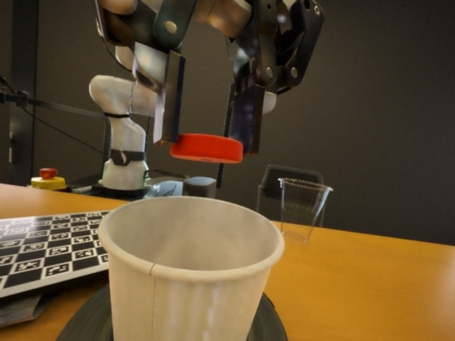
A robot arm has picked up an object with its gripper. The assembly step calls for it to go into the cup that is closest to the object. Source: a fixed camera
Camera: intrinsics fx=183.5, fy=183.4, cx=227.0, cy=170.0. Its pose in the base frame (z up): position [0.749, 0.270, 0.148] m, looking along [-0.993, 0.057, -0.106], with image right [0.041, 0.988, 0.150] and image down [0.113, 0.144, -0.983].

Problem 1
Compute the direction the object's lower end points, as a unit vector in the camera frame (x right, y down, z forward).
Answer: [-0.09, 1.00, -0.01]
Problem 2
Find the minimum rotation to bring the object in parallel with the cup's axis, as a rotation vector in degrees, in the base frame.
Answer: [-3, 7, 0]
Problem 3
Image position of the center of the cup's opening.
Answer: (199, 219)
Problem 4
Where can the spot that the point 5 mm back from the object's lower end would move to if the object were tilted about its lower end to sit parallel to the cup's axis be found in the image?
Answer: (207, 150)
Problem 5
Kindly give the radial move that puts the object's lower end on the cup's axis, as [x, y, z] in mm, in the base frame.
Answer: [0.3, 0.6, 0.0]
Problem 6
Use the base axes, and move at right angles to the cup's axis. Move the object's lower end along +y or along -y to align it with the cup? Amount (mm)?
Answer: +y, 0.6 mm
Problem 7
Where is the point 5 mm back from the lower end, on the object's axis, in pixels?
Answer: (207, 150)
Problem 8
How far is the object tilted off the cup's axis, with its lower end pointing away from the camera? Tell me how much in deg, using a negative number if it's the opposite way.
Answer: -7
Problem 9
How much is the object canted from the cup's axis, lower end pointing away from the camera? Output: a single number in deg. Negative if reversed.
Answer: -7
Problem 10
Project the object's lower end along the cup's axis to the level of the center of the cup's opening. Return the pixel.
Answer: (198, 219)
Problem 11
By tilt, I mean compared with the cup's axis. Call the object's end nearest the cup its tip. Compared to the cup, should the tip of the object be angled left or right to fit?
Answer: Left.
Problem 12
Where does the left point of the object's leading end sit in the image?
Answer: (170, 156)
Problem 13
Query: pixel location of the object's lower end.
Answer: (206, 159)
